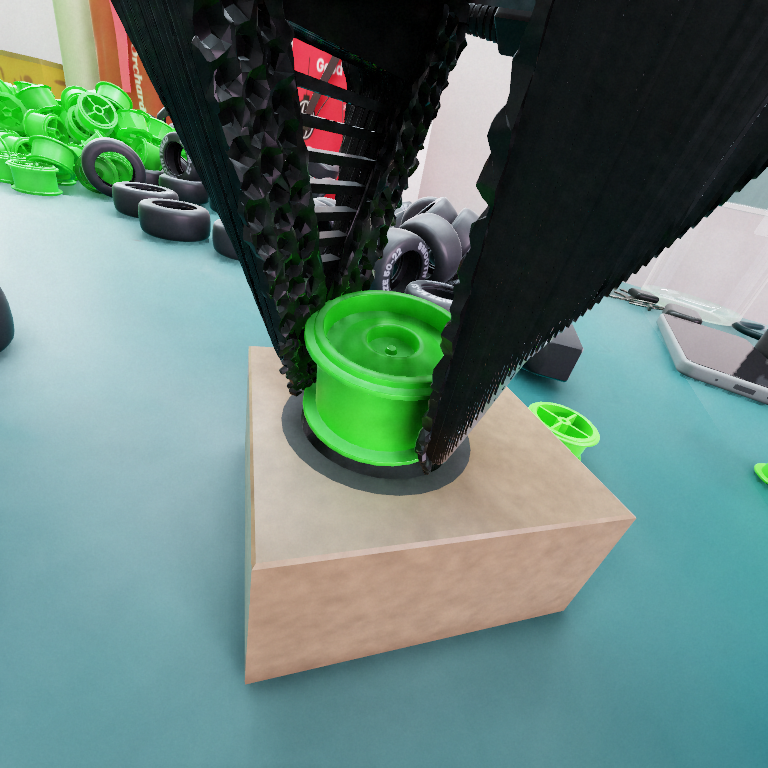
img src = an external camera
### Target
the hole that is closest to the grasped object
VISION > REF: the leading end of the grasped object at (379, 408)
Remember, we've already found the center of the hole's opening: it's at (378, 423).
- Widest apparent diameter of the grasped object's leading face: 150 px
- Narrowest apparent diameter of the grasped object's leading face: 106 px
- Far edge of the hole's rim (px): (387, 386)
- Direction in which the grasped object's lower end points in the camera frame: [-0.15, 0.74, 0.65]
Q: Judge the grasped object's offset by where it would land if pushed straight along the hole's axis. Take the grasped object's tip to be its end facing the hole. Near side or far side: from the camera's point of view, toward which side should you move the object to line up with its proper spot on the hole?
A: Far side
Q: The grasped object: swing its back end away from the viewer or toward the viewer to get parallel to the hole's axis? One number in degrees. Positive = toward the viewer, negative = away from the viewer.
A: -11
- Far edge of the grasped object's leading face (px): (390, 364)
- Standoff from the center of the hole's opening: 4.5 mm
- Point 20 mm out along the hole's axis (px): (397, 348)
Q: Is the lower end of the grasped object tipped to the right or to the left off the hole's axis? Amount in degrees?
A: Right, 2°
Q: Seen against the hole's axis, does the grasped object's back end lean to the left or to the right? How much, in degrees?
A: Left, 2°
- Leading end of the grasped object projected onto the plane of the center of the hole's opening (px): (375, 424)
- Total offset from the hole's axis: 0.9 mm
